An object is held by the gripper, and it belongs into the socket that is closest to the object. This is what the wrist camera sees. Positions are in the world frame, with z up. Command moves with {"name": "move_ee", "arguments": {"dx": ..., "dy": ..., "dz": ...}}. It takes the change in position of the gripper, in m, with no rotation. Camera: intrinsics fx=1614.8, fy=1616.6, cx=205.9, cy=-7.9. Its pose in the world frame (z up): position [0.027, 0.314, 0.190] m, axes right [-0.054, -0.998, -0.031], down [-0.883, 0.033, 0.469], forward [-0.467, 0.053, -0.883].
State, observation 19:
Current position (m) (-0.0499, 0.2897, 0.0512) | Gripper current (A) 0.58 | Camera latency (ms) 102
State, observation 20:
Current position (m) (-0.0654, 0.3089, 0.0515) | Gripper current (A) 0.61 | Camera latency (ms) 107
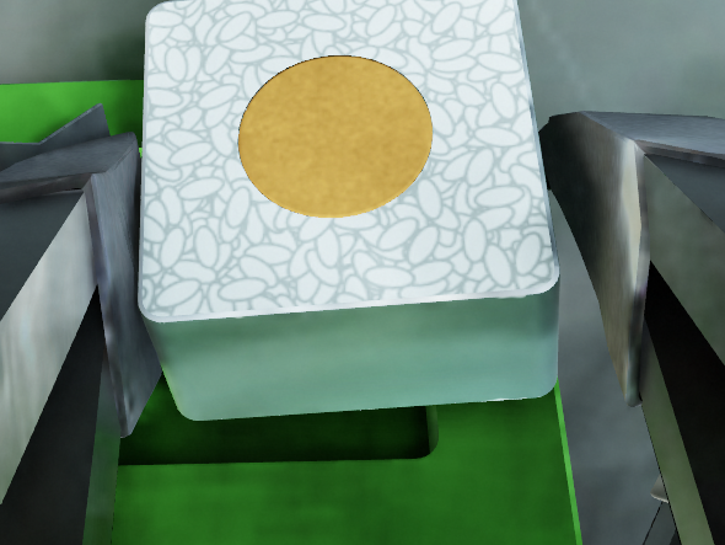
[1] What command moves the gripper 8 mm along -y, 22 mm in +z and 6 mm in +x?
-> {"name": "move_ee", "arguments": {"dx": 0.0060, "dy": -0.0080, "dz": 0.0220}}

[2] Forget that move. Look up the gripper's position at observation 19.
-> (-0.0499, 0.2897, 0.0512)

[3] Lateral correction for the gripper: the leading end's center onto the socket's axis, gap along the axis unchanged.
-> {"name": "move_ee", "arguments": {"dx": -0.0010, "dy": 0.0118, "dz": 0.0025}}
